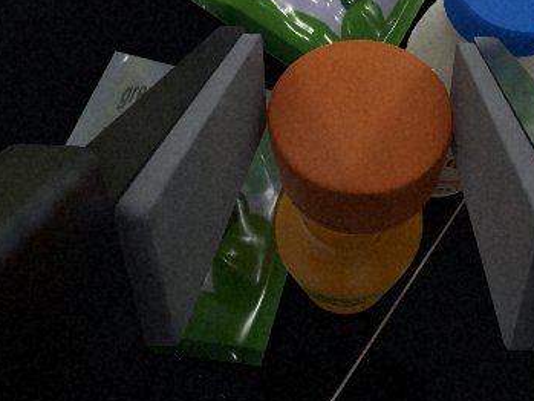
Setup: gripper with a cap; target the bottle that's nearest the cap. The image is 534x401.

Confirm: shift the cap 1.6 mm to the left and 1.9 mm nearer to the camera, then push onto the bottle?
Not yet. That move goes the wrong way. Tilt the cap's rear end 8° nearer to the camera, pivoting on its lower end. Move the cap 1.6 mm to the left and 1.9 mm further from the camera. Then guide it straight on.
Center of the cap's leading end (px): [359, 156]
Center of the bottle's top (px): [350, 184]
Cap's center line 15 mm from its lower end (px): [361, 116]
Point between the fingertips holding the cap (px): [358, 83]
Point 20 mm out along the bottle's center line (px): [351, 157]
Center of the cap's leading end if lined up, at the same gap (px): [352, 146]
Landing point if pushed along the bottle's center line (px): [356, 192]
